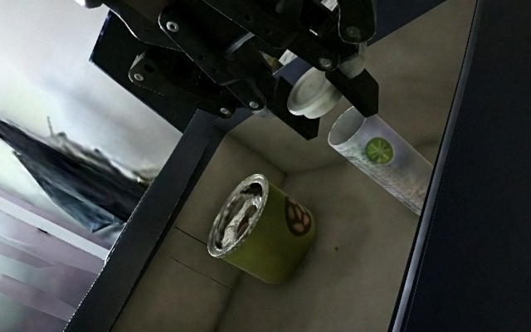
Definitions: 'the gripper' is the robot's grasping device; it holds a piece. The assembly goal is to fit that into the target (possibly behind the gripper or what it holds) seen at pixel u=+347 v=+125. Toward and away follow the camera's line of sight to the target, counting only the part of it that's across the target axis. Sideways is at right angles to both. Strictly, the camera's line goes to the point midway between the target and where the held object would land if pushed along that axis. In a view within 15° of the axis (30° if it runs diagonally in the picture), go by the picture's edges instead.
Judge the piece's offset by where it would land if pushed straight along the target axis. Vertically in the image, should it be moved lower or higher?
Lower

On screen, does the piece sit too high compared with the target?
Yes

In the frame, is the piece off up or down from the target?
up

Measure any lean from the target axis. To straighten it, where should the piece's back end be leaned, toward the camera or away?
It should be leaned away from the camera.

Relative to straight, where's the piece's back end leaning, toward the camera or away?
It's leaning toward the camera.

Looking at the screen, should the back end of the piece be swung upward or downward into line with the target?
downward

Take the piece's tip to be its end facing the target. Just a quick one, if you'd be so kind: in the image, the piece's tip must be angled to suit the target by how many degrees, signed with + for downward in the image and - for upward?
-4.6°

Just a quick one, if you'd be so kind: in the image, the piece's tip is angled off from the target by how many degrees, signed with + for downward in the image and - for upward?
+4.6°
